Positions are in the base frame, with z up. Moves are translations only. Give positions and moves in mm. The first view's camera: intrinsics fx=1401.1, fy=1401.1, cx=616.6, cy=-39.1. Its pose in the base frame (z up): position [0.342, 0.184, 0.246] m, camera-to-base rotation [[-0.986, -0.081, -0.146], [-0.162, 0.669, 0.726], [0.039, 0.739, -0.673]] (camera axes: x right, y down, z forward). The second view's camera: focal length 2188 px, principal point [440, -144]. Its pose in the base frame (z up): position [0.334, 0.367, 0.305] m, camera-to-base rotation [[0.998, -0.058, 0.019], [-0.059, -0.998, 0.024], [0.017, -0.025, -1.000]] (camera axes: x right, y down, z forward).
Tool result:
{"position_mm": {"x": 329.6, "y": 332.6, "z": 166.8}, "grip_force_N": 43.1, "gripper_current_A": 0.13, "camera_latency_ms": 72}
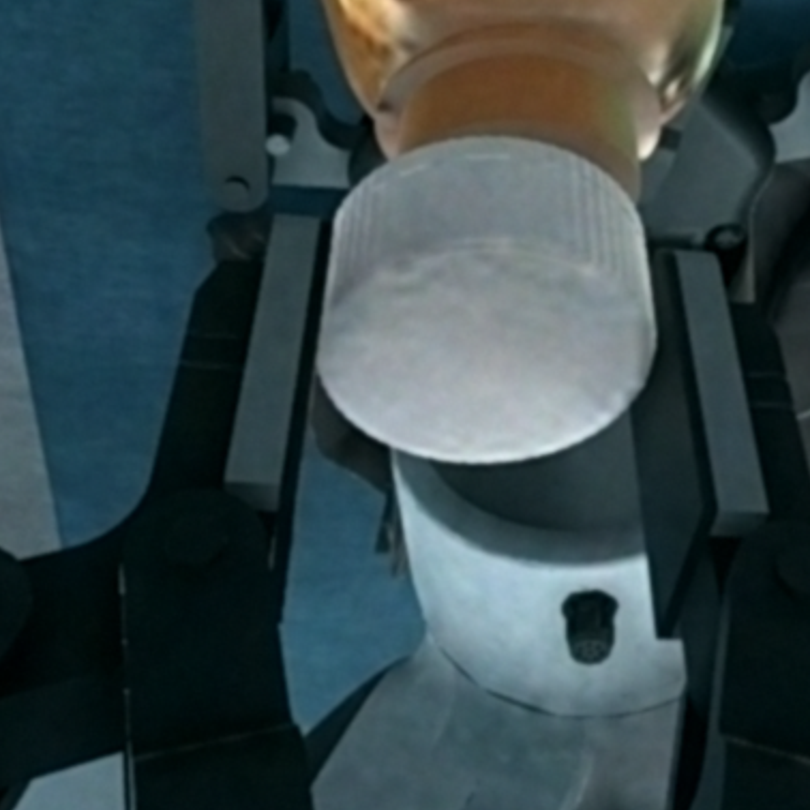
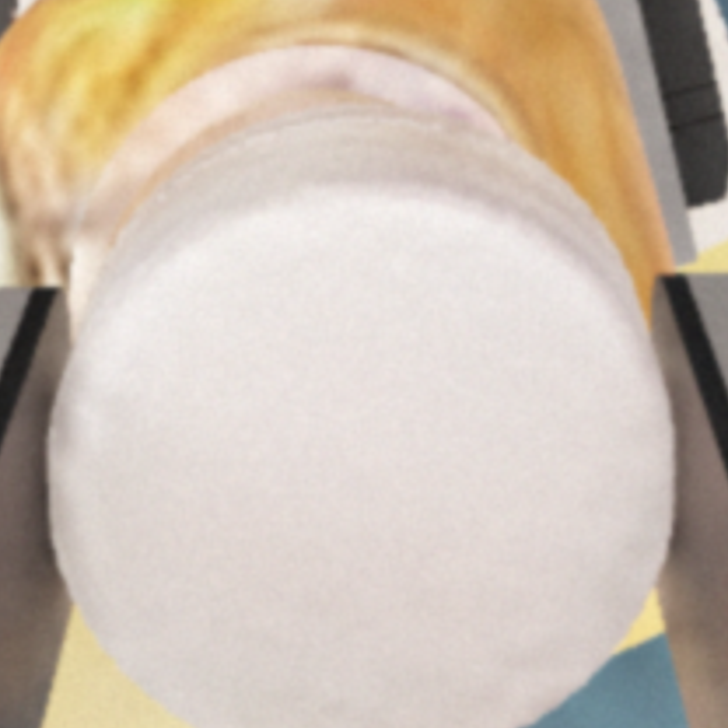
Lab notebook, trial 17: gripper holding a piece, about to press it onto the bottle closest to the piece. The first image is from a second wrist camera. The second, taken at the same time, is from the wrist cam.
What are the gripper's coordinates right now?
{"x": 329.6, "y": 332.6, "z": 166.8}
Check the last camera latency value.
72 ms
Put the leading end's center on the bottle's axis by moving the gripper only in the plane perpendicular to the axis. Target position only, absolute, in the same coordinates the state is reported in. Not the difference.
{"x": 325.9, "y": 334.5, "z": 166.8}
